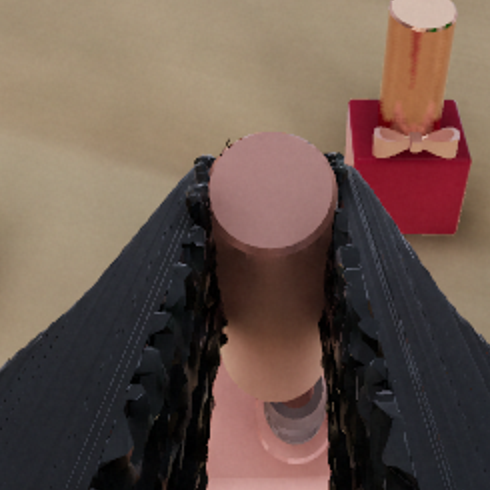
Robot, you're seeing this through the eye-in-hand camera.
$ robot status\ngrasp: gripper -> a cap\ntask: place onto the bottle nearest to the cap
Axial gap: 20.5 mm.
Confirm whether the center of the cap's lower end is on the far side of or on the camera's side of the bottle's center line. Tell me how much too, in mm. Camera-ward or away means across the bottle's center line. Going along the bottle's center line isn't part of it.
1.6 mm to the camera's side
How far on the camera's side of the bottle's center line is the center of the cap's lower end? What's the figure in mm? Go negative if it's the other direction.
1.6
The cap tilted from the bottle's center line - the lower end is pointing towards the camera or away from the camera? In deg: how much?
6° away
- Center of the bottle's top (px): [294, 386]
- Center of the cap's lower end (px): [275, 336]
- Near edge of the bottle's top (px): [295, 420]
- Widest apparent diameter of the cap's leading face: 124 px
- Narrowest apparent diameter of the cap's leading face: 111 px
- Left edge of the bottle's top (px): [265, 386]
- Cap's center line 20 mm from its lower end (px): [273, 279]
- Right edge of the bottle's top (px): [324, 385]
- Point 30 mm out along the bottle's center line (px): [294, 291]
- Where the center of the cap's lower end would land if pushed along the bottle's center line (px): [277, 397]
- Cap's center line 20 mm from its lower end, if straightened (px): [273, 263]
